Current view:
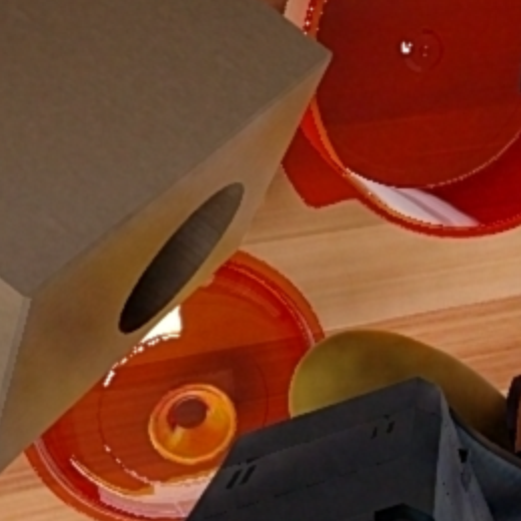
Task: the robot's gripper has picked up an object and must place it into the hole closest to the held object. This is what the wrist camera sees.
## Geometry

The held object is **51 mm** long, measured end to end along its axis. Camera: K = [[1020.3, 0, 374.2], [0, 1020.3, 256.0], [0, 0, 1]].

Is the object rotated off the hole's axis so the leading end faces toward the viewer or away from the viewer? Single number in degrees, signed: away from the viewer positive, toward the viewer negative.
-10
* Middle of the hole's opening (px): [182, 259]
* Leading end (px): [303, 356]
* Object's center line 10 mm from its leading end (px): [348, 391]
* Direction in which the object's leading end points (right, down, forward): [-0.78, -0.61, -0.10]
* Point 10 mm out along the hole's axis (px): [225, 293]
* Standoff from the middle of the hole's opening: 28.4 mm
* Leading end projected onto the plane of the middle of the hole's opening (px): [176, 257]
